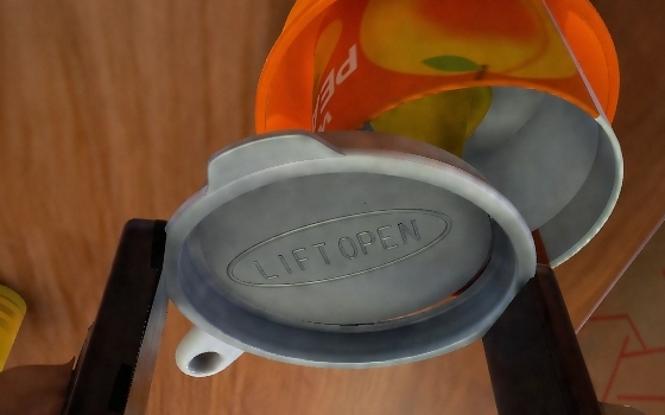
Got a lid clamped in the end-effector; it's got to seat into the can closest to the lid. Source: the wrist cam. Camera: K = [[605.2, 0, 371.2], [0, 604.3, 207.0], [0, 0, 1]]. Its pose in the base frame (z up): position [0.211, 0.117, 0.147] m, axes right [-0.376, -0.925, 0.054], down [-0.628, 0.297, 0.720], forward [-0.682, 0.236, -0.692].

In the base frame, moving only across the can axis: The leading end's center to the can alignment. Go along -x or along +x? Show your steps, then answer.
Move right ≈ 23.9 mm, along [-0.25, -0.97, 0.00]
Move farther from the camera ≈ 6.1 mm, along [-0.97, 0.25, 0.00]
x: 23.9 × -0.25 + 6.1 × -0.97 = -11.9 mm
Final answer: -x
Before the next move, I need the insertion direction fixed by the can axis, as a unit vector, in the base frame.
[0.00, 0.00, -1.00]
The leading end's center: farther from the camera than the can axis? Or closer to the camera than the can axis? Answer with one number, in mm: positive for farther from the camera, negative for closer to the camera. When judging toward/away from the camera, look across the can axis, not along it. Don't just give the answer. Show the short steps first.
Leading end at [348, 246], can at [465, 208]
Gap along the axis ≈ 11.5 mm
Pushed straight in, it lands at [346, 203]
Its miss has a component of 20.5 px closer to the camera
Scale that way ≈ 3.36 px/mm
Offset = 20.5 / 3.36 = 6.1 mm
Final answer: -6.1
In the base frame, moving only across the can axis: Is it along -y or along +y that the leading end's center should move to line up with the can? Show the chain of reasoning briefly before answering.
Move right ≈ 23.9 mm, along [-0.25, -0.97, 0.00]
Move farther from the camera ≈ 6.1 mm, along [-0.97, 0.25, 0.00]
y: 23.9 × -0.97 + 6.1 × 0.25 = -21.7 mm
Final answer: -y
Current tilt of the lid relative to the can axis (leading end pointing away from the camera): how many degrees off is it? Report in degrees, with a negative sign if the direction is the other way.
-3
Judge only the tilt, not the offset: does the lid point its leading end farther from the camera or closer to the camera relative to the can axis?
Closer
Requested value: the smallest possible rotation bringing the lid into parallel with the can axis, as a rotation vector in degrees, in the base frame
[2, 3, 0]
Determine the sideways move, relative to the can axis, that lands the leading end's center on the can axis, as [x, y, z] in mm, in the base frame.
[-11.9, -21.6, 0.0]
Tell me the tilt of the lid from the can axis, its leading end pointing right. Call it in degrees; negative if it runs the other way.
+1
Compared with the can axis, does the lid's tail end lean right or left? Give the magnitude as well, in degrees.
1 deg left
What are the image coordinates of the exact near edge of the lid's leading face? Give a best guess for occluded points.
[316, 129]
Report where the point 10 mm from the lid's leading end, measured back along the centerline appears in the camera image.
[349, 291]
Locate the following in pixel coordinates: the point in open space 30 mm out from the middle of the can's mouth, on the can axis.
[493, 332]
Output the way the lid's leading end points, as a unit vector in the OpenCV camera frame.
[-0.04, -0.76, 0.65]
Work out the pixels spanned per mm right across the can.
4.9
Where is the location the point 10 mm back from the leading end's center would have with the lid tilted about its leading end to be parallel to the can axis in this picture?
[349, 289]
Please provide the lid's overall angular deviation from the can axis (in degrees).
4
